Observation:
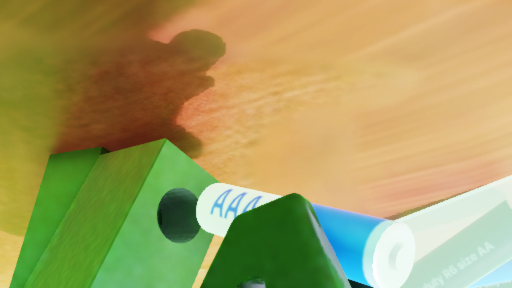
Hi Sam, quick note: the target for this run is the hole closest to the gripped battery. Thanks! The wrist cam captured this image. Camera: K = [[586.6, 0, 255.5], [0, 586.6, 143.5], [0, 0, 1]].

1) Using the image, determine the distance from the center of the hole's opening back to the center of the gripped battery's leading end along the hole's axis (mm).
17.8 mm
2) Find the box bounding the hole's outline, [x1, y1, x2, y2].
[157, 187, 202, 243]
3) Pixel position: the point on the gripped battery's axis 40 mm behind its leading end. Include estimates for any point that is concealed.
(373, 251)
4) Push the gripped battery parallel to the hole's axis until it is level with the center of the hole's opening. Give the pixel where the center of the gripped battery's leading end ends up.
(164, 212)
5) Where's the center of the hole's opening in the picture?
(180, 215)
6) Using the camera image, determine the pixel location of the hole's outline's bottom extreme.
(182, 243)
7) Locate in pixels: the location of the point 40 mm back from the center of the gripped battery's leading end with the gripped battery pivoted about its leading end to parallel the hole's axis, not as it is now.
(381, 190)
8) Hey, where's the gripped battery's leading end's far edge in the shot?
(235, 206)
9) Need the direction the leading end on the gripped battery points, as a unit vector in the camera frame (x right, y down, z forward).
[-0.65, -0.08, 0.76]
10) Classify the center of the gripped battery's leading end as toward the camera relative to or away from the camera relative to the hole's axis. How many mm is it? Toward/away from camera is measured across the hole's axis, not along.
Toward, 4.2 mm
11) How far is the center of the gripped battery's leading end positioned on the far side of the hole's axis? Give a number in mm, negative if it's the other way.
-4.2
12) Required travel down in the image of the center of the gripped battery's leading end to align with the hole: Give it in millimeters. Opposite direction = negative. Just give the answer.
0.9
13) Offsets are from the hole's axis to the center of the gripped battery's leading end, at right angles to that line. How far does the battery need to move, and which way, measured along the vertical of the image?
0.9 mm toward the bottom
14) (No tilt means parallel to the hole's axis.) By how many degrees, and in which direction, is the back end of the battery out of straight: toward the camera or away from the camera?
3°, toward the camera
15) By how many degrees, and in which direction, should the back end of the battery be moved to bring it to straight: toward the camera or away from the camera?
3°, away from the camera
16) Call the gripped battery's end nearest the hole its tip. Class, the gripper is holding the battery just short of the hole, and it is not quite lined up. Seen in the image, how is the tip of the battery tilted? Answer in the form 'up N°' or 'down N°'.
up 13°
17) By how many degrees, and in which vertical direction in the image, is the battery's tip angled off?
13° up
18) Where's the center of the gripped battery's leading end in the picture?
(215, 207)
